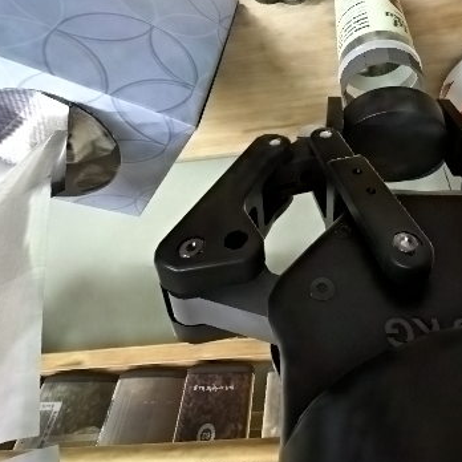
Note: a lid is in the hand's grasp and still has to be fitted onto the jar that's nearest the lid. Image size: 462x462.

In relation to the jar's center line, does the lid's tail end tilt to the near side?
yes
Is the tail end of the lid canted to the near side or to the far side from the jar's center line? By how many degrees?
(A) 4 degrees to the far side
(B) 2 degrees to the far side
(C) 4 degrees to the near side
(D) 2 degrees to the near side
C
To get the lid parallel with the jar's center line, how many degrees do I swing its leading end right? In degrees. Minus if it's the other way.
-1
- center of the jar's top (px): (383, 93)
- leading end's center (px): (389, 126)
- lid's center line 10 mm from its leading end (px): (392, 141)
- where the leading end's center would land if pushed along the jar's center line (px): (382, 92)
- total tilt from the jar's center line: 4 degrees
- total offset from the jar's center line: 0 mm
